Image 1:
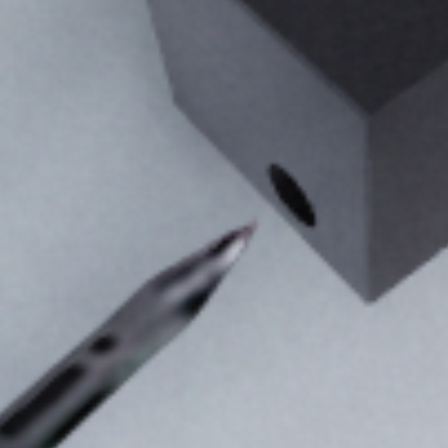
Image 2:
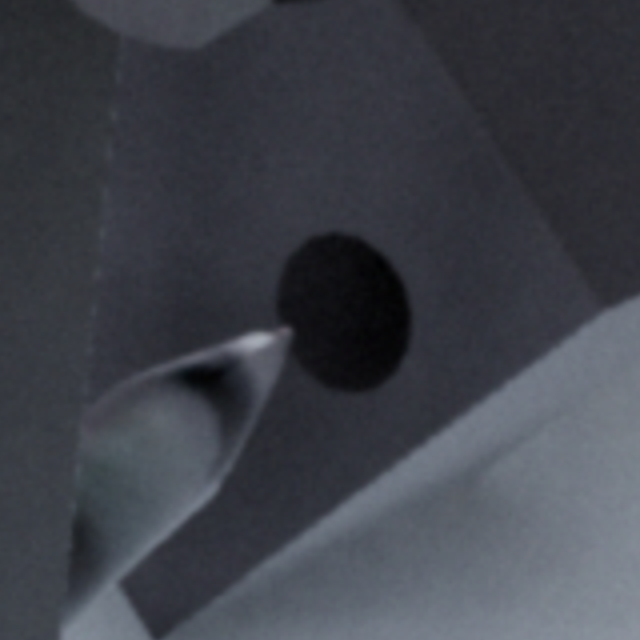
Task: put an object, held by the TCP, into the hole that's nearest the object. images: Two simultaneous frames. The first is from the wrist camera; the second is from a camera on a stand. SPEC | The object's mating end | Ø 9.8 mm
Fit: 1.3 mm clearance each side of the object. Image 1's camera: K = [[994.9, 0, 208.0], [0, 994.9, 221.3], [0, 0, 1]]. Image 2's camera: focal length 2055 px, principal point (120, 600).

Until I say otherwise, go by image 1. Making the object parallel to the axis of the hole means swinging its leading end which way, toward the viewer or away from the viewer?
away
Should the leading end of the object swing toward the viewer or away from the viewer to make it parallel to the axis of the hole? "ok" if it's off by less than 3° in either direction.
away
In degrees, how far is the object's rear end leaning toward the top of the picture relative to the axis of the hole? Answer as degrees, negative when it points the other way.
-6
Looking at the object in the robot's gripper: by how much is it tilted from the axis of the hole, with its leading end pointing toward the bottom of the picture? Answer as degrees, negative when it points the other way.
-6
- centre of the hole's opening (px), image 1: (291, 195)
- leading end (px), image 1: (257, 222)
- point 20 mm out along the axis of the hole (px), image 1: (192, 266)
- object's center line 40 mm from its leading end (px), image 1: (70, 389)
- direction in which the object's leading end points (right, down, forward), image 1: [0.75, -0.67, 0.03]
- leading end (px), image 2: (288, 333)
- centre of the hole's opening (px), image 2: (342, 313)
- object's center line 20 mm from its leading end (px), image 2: (150, 451)
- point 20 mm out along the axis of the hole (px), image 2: (177, 377)
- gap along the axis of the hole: 7.3 mm
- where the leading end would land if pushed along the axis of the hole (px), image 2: (345, 311)
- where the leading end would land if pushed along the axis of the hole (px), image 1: (293, 197)
